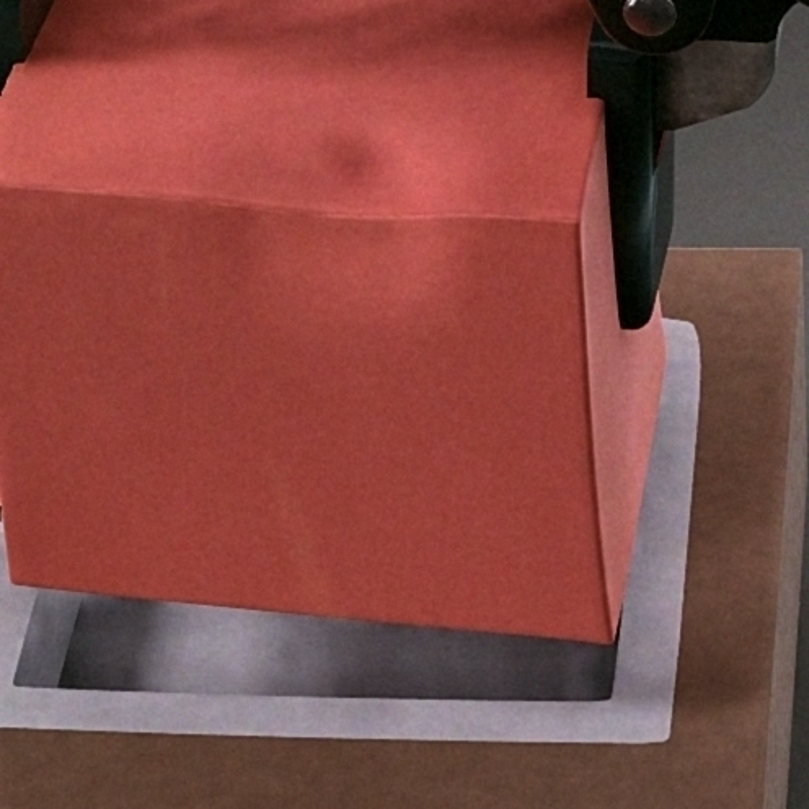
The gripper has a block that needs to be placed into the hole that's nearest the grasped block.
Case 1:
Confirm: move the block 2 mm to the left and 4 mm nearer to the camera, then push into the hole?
No. That move goes the wrong way. Swing the block's back end 4 degrees to the left and 3 degrees nearer to the camera, pivoting on its bottom. Turn it 3 degrees anticlockwise, as seen from its back end. Move the block 2 mm to the left and 4 mm further from the camera. Then push it straight in.

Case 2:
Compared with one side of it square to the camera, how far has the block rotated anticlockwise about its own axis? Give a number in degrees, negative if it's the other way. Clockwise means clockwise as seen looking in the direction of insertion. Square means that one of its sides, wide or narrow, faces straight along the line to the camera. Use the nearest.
-11
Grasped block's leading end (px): (359, 453)
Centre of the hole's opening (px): (345, 510)
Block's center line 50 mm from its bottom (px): (346, 71)
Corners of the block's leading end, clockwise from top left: (133, 278), (678, 323), (614, 651), (5, 597)
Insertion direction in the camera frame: [0.05, 0.78, 0.62]
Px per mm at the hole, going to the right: 8.7
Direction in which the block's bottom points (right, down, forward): [-0.01, 0.81, 0.58]
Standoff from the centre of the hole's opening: 12 mm
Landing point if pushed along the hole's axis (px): (368, 531)
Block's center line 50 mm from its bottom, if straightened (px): (316, 86)
